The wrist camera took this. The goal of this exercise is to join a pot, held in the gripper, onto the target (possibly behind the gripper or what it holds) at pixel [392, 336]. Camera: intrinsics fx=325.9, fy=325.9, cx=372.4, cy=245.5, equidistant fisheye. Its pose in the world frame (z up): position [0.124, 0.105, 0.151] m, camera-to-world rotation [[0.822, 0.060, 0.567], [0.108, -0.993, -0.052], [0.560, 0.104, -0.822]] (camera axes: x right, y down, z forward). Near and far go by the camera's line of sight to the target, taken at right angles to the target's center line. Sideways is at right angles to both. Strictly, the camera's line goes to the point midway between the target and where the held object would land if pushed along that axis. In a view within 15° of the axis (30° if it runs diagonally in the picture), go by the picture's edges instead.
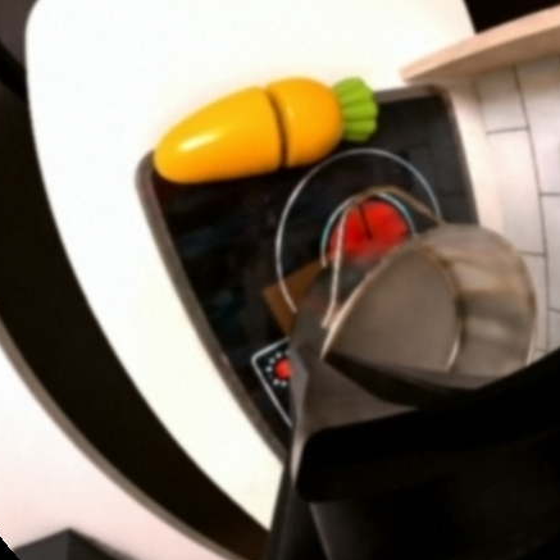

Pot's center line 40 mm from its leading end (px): [436, 365]
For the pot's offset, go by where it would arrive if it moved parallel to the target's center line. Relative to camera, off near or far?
Near
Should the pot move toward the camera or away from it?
away
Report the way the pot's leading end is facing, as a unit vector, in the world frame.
[0.08, -0.04, -1.00]
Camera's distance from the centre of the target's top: 20.1 cm
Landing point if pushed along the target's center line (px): [367, 328]
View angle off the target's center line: 43 degrees
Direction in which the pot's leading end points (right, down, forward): [-0.50, -0.06, 0.86]
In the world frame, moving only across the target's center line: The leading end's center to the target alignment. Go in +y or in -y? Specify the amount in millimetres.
-y, 7 mm
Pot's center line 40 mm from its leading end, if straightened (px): [440, 366]
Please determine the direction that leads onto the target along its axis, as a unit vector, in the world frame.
[0.00, 0.00, -1.00]
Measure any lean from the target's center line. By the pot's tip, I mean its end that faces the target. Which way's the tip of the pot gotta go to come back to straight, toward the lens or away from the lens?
Toward
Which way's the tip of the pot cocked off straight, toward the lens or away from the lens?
Away
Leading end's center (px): [386, 338]
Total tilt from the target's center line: 5 degrees
